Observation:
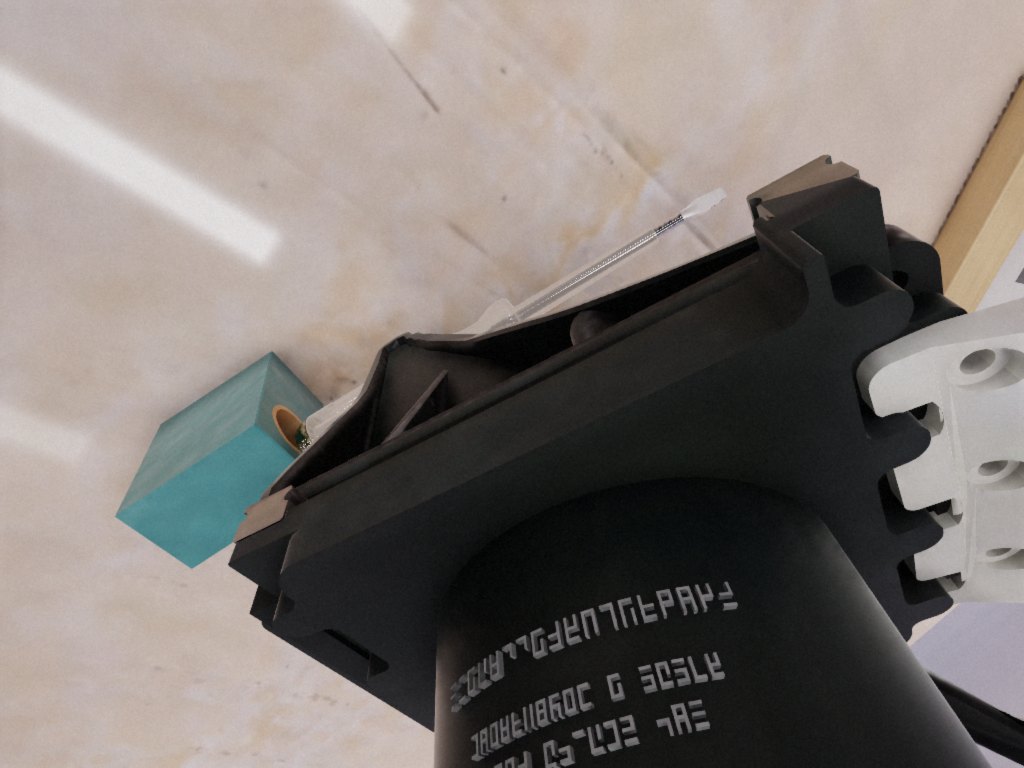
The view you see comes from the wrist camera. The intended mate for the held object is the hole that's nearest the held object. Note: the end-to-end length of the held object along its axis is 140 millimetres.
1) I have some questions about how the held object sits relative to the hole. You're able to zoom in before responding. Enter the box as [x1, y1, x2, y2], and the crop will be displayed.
[240, 380, 370, 510]
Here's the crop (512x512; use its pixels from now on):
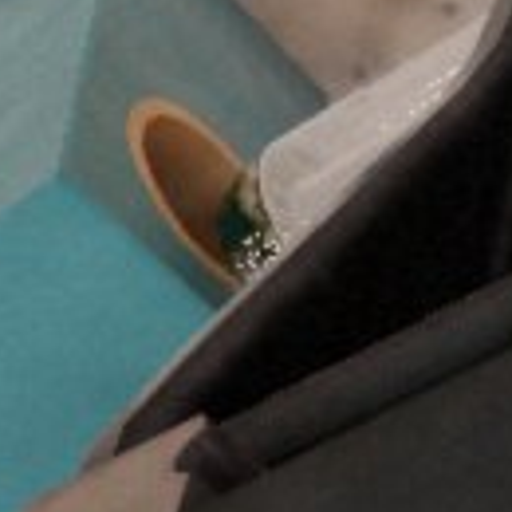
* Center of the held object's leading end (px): (260, 260)
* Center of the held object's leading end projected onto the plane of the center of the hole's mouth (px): (234, 277)
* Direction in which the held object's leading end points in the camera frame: [-0.85, 0.50, 0.13]
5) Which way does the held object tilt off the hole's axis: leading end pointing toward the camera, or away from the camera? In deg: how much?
Away, 6°
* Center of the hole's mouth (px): (214, 203)
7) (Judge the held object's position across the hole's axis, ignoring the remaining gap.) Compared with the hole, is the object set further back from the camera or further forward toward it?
Further forward
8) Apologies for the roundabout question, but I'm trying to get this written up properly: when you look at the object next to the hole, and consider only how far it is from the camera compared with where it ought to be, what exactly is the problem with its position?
It's too close to the camera
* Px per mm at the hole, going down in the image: 12.8
